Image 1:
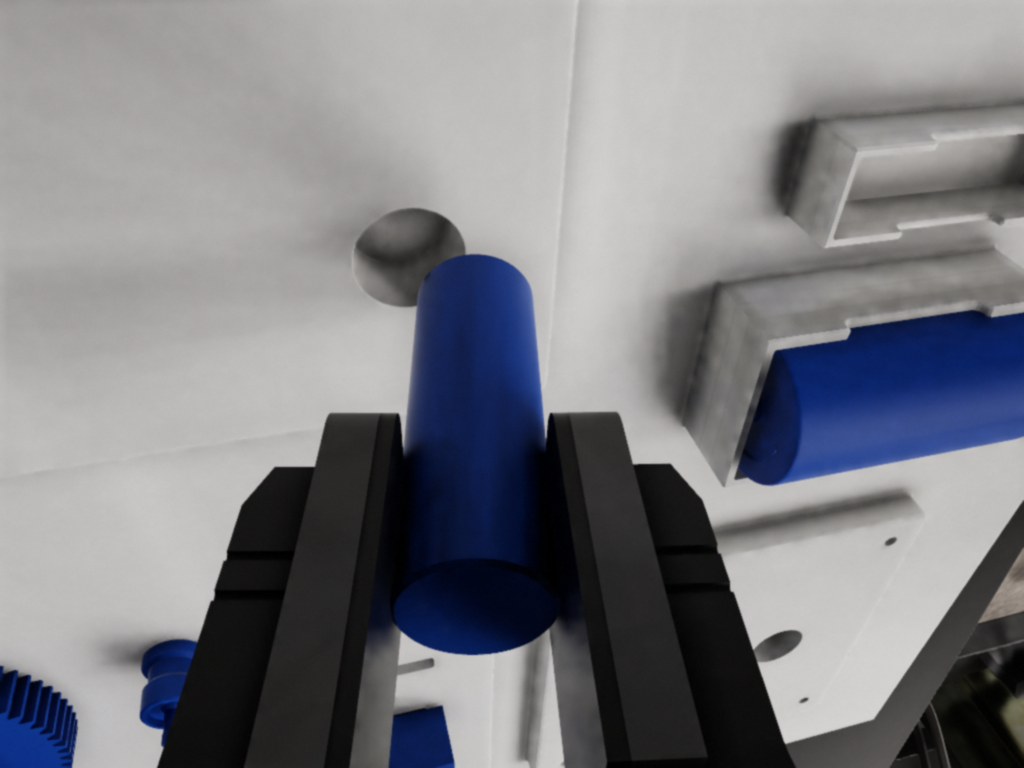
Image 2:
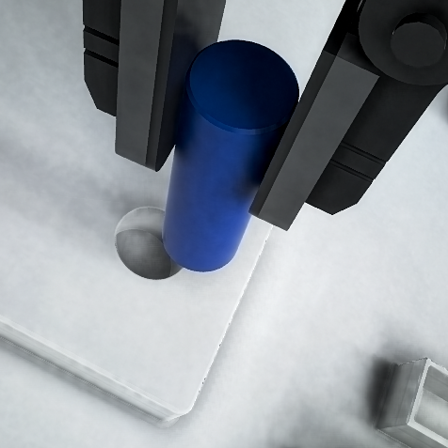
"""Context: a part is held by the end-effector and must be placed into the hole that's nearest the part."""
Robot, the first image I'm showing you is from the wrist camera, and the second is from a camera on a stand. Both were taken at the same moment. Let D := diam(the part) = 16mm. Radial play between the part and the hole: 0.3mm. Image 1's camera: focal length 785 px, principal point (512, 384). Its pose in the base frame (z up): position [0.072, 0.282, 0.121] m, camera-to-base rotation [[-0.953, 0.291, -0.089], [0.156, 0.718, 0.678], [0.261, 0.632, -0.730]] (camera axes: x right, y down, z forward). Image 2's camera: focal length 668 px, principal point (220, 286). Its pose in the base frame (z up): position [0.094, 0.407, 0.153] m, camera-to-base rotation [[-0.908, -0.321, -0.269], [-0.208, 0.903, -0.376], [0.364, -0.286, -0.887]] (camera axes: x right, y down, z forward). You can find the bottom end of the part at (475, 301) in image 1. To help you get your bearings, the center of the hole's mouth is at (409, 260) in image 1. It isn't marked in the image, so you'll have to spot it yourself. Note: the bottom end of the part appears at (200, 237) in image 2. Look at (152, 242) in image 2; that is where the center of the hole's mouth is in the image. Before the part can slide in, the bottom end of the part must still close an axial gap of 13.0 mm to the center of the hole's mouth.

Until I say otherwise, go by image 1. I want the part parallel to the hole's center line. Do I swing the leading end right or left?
Left
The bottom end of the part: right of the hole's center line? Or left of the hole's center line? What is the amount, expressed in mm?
Right, 6.8 mm
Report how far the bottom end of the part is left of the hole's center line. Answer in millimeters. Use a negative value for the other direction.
-6.8
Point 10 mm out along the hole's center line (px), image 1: (421, 297)
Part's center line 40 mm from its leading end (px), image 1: (475, 534)
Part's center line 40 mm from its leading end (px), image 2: (232, 122)
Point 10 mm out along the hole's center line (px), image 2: (166, 226)
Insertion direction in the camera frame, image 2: [-0.36, 0.29, 0.89]
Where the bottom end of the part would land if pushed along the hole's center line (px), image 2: (180, 257)
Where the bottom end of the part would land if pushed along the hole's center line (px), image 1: (455, 253)
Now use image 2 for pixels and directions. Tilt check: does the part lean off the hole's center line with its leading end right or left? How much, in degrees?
Right, 13°
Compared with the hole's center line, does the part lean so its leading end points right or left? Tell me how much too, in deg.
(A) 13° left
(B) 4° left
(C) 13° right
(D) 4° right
C
